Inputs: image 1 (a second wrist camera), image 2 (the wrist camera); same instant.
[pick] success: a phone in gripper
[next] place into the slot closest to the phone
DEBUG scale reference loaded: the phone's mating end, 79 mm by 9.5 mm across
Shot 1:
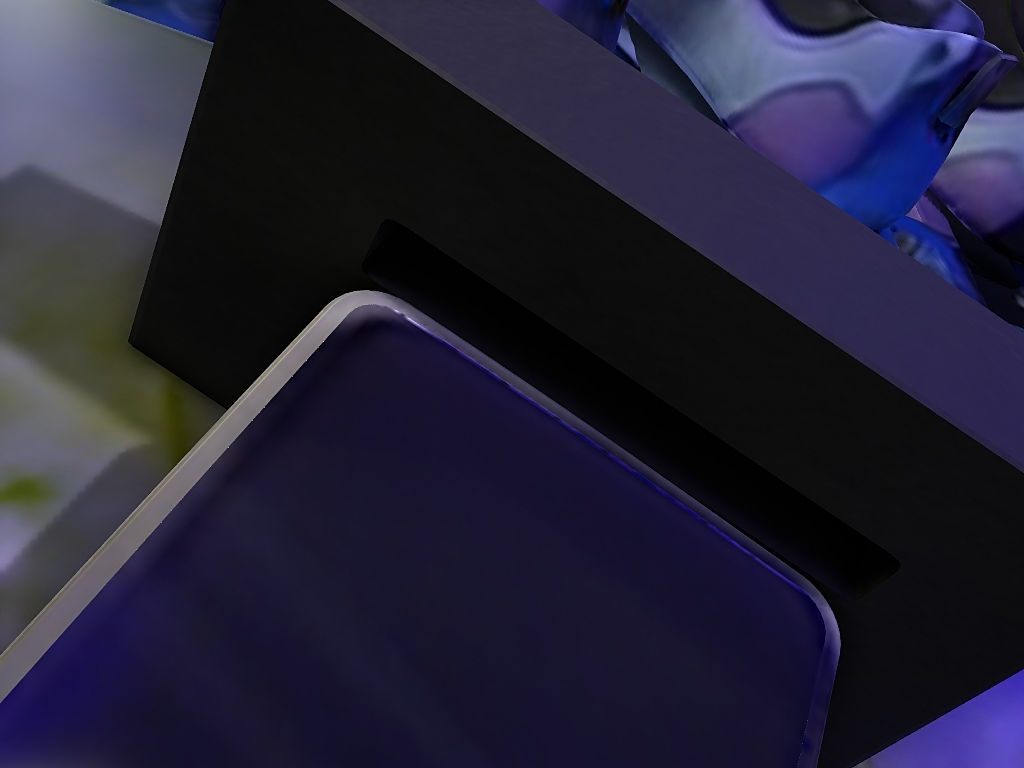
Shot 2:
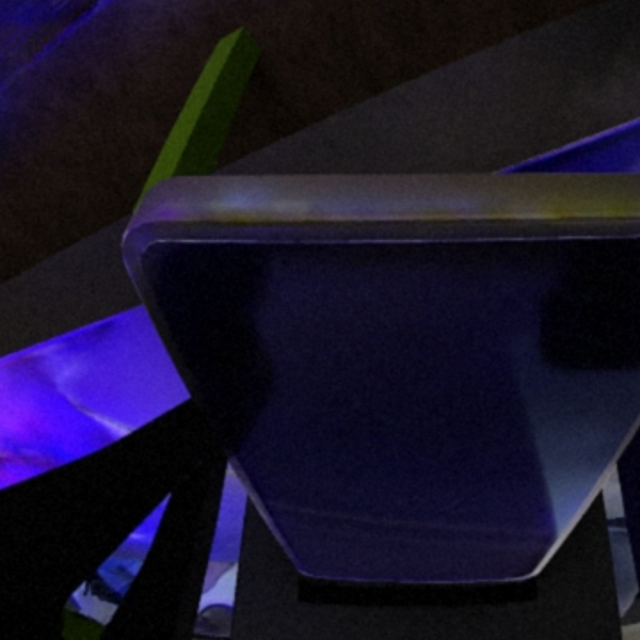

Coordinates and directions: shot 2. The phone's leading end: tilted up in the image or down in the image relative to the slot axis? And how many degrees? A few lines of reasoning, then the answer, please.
Leading end at (418, 570)
50 mm back along its center line: (421, 524)
If it were straight, that would be at (421, 533)
The difference has a component of 8.9 px up in the image
At about 3.52 px/mm, that's 8.9 / 3.52 = 2.5 mm
Its tail end leans asin(2.5 / 50) = 3° that way, so its leading end points down in the image
So: Down, 3 deg
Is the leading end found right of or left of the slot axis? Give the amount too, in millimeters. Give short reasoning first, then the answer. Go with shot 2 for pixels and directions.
Leading end at (418, 570), slot at (417, 591)
Gap along the axis ≈ 1.8 mm
Pushed straight in, it lands at (418, 571)
Its miss has a component of 0.7 px right
Scale that way ≈ 2.99 px/mm
Offset = 0.7 / 2.99 = 0.2 mm
So: Right, 0.2 mm
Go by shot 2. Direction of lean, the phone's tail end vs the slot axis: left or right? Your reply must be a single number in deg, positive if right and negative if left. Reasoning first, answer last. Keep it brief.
Leading end at (418, 570)
50 mm back along its center line: (421, 524)
If it were straight, that would be at (421, 533)
The difference has a component of 0.6 px left
At about 3.83 px/mm, that's 0.6 / 3.83 = 0.2 mm
Its tail end leans asin(0.2 / 50) = 0° that way
So: 0
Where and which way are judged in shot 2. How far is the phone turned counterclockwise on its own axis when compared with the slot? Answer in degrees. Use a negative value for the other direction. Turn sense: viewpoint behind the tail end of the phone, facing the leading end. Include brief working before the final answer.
Across its leading end, its midline runs from (314, 565) to (521, 567)
Matched to the slot, that would run from (314, 567) to (521, 565)
So it's rolled about 1° clockwise
So: -1
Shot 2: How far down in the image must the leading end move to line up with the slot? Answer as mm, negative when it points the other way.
7.4
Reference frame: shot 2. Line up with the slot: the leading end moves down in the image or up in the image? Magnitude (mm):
Down, 7.4 mm
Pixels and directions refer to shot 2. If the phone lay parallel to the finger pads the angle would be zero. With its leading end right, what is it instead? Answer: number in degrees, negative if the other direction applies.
1
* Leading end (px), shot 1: (594, 454)
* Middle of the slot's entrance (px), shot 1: (626, 414)
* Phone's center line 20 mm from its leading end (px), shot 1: (540, 560)
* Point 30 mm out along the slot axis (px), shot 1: (548, 574)
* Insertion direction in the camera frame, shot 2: [0.01, 0.72, 0.69]
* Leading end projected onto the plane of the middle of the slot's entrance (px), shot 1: (598, 446)
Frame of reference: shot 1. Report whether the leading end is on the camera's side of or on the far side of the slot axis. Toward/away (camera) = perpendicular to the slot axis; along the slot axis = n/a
Far side
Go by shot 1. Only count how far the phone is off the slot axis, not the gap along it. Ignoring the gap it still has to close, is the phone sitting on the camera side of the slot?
No
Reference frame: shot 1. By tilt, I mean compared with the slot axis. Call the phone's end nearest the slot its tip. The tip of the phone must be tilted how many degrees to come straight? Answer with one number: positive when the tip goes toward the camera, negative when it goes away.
-3°
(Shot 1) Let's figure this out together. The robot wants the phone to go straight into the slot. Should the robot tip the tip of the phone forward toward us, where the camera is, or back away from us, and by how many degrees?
Back away from us, 3 degrees.
